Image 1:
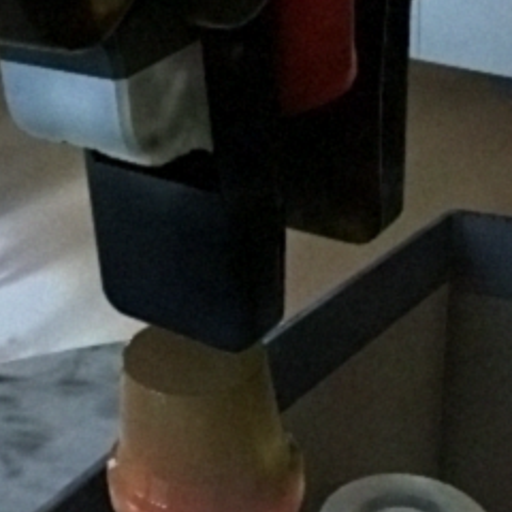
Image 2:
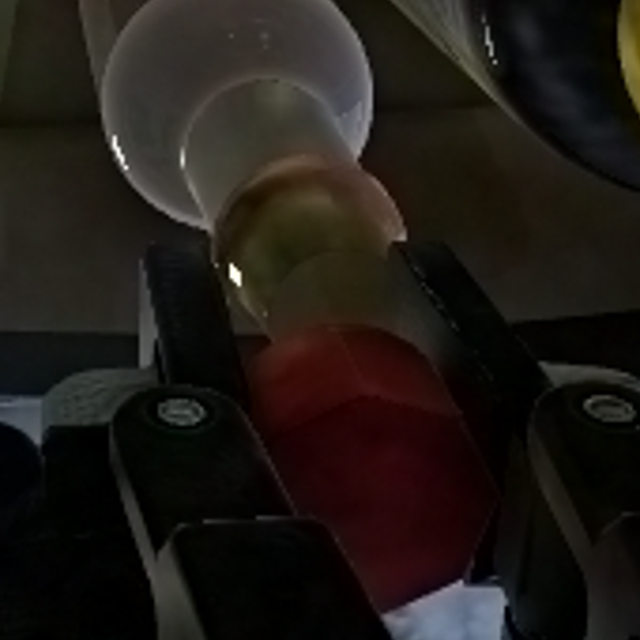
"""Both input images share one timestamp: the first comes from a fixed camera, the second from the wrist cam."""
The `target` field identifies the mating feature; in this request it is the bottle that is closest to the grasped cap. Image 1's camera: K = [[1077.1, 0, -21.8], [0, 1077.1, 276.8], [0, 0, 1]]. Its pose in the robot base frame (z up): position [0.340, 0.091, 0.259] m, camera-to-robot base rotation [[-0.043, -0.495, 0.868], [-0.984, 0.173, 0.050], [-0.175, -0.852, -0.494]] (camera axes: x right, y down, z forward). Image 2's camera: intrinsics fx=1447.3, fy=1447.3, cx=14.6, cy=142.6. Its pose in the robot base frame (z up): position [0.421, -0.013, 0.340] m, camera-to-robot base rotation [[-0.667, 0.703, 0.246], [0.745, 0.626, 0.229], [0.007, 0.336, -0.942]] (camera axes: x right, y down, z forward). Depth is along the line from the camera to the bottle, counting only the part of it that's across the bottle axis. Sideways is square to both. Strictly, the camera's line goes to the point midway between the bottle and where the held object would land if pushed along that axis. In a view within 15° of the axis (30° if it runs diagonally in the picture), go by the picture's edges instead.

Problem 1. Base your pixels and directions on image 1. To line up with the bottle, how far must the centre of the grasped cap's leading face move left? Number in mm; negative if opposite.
9
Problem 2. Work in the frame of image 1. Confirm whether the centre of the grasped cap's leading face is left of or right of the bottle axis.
Right
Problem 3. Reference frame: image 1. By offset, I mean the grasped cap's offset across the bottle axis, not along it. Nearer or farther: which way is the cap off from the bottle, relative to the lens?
Farther
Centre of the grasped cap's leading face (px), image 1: [245, 79]
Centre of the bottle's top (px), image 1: [192, 352]
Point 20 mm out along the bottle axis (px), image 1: [179, 215]
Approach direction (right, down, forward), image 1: [0.17, 0.85, 0.49]
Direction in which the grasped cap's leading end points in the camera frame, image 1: [0.17, 0.85, 0.50]
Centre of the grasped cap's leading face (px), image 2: [334, 428]
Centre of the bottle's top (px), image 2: [340, 314]
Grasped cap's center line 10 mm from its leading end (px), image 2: [357, 482]
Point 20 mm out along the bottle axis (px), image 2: [379, 395]
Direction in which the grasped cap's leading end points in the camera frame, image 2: [-0.01, -0.32, 0.95]
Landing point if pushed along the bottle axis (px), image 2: [274, 282]
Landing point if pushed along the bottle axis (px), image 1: [259, 330]
